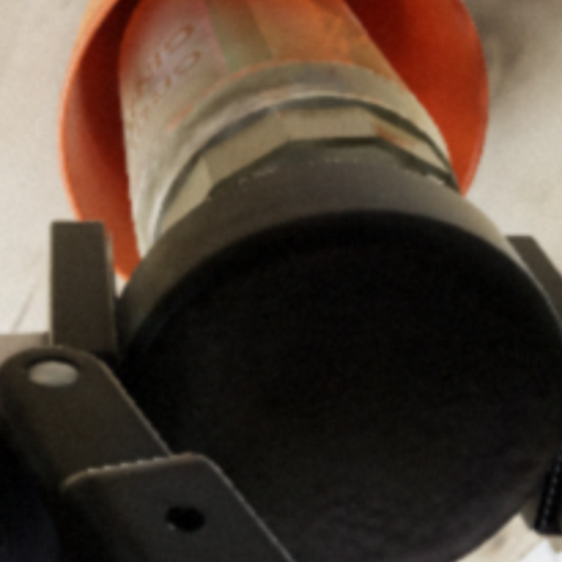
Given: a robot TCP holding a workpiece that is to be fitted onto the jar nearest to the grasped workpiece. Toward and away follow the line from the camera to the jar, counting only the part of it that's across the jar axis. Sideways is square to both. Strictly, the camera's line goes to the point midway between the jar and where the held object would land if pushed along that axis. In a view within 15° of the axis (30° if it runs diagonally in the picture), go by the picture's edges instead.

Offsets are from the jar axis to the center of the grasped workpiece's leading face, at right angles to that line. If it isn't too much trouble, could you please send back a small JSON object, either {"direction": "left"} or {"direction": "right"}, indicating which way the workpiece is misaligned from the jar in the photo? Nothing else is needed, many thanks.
{"direction": "left"}
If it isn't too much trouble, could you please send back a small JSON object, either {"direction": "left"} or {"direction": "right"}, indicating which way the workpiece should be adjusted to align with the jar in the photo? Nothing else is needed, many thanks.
{"direction": "right"}
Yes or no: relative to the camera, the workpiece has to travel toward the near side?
No
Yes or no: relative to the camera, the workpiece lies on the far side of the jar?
No
